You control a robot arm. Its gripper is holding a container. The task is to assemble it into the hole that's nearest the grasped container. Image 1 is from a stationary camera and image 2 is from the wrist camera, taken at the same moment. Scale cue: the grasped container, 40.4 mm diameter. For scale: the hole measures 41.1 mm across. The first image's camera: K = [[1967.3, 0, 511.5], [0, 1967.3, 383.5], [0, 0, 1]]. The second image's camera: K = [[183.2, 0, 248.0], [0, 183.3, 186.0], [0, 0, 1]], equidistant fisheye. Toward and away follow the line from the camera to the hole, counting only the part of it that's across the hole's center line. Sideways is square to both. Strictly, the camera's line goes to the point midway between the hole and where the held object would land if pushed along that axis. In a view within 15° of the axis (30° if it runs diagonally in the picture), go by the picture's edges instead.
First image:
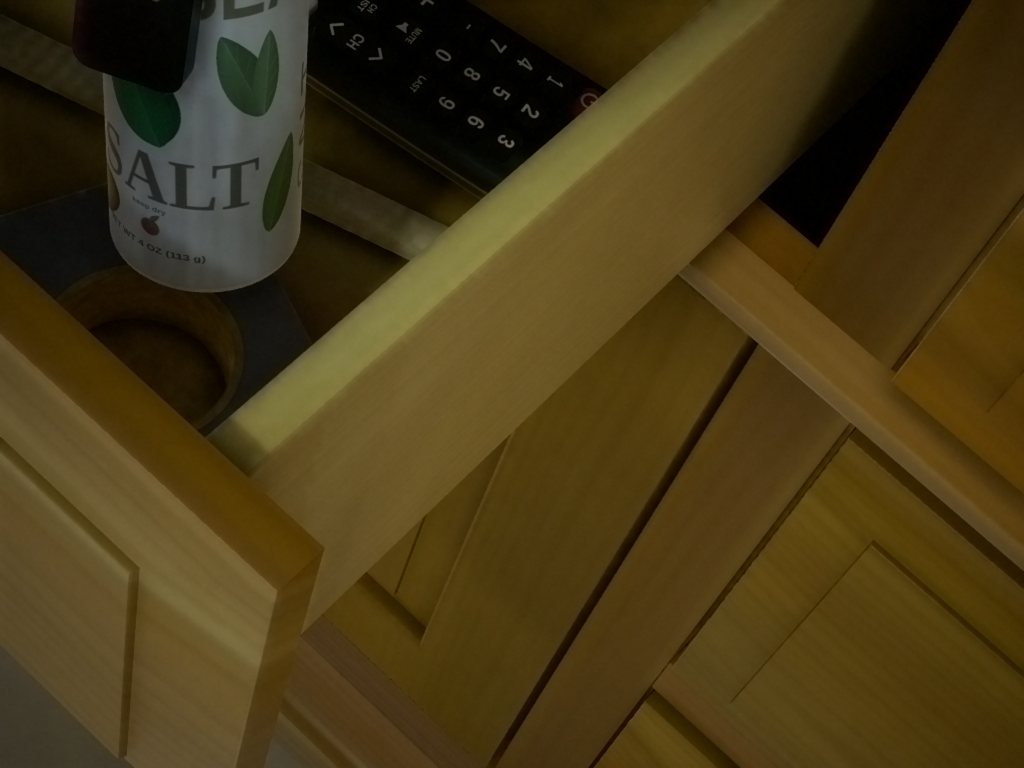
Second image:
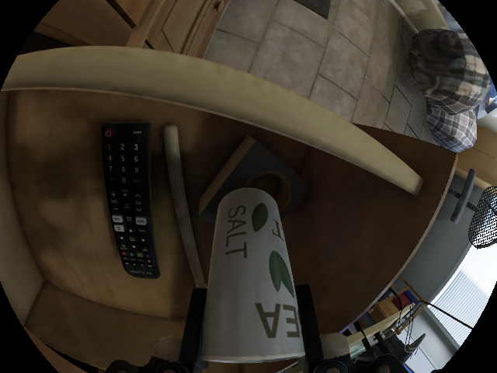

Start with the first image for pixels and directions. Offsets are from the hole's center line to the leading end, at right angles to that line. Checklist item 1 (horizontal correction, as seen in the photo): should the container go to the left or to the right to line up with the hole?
Left
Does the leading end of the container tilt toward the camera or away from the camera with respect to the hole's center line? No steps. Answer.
toward
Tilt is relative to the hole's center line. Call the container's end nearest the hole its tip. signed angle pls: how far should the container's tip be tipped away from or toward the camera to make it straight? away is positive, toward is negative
+14°
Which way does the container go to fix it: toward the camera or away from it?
Toward the camera, 18 mm.
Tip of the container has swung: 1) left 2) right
2
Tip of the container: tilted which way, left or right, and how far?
5° to the right
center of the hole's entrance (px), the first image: (140, 352)
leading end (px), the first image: (205, 231)
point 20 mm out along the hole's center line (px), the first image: (143, 306)
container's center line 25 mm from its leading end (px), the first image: (205, 142)
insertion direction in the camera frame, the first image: [-0.20, 0.47, 0.86]
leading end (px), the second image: (247, 211)
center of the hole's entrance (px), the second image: (266, 197)
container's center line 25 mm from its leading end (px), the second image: (248, 239)
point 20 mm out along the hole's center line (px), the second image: (274, 209)
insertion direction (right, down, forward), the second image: [-0.22, -0.39, 0.89]
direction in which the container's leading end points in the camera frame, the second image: [-0.03, -0.55, 0.83]
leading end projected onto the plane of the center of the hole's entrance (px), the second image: (241, 195)
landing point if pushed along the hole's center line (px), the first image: (199, 287)
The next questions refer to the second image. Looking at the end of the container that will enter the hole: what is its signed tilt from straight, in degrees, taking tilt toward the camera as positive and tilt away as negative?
4°
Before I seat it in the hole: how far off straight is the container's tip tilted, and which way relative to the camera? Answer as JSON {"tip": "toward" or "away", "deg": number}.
{"tip": "toward", "deg": 4}
